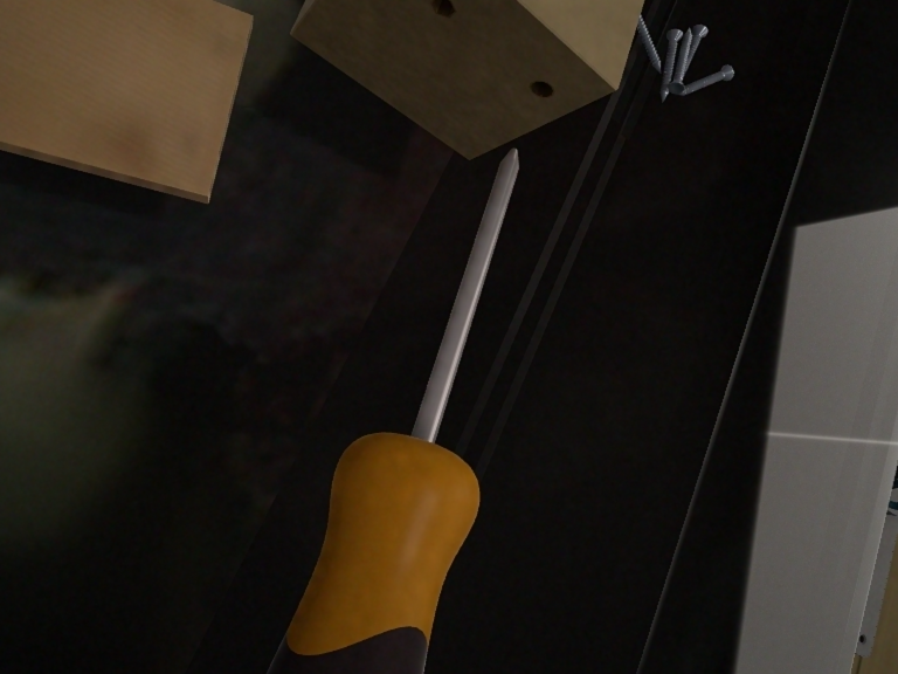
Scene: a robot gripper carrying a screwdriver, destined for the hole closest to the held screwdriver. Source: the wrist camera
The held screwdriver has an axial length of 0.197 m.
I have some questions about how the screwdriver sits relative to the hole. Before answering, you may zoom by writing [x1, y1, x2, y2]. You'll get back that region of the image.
[380, 30, 650, 300]
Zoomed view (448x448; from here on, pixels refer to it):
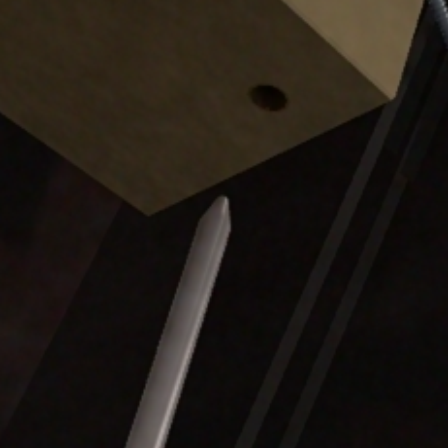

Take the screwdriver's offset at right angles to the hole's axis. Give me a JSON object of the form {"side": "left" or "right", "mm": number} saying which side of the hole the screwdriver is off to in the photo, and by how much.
{"side": "left", "mm": 1.8}

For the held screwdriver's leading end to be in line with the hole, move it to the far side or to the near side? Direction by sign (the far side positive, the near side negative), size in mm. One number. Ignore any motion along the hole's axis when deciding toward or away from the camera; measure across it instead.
4.1

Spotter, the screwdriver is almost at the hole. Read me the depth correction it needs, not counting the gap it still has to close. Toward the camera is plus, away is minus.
-4.1 mm

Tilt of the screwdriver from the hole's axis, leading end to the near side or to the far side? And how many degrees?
Far side, 13.2°

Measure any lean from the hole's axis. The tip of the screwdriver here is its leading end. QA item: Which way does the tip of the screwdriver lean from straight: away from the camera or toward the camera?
The tip leans 13.2° away from the camera.

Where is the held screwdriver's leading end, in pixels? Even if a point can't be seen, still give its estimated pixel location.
(222, 200)

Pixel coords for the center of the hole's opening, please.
(268, 98)

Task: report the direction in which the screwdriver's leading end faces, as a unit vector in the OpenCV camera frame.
[0.28, -0.84, 0.46]

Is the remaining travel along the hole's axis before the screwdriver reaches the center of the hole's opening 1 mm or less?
No

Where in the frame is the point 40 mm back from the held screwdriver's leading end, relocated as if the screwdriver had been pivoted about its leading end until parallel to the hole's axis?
(146, 427)

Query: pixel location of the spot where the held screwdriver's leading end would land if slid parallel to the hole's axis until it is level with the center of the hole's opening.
(263, 79)

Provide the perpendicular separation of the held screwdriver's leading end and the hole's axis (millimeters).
4.4 mm
